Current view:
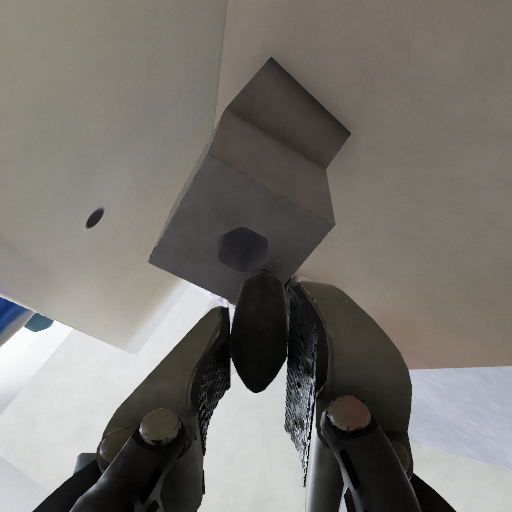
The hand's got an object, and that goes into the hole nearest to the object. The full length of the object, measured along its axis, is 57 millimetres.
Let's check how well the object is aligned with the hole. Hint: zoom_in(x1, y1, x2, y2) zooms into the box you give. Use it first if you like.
zoom_in(110, 210, 400, 500)
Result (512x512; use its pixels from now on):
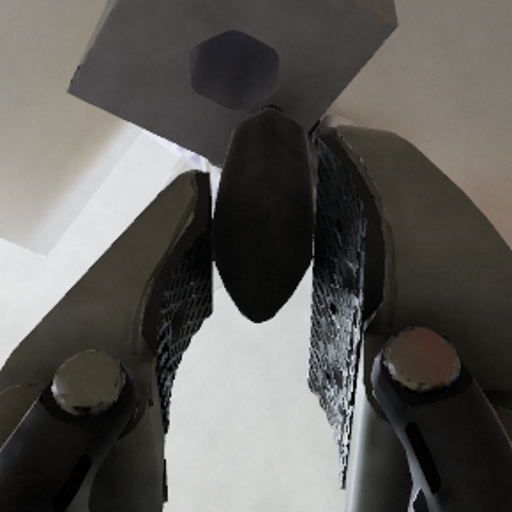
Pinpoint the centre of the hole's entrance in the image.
(234, 71)
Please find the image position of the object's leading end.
(271, 114)
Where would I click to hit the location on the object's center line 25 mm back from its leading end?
(266, 186)
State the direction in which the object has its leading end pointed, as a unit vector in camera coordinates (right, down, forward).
[0.05, -0.51, 0.86]
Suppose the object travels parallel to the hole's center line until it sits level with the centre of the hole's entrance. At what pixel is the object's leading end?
(271, 107)
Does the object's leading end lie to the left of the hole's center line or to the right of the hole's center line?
right
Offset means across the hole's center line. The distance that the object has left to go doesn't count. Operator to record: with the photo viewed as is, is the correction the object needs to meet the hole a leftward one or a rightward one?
Leftward
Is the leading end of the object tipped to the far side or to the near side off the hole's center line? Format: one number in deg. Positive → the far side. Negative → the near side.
+5
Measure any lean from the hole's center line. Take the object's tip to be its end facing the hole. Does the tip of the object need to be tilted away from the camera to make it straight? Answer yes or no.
no
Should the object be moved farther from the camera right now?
No
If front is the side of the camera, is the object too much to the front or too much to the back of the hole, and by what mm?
Too much to the back, 9 mm.
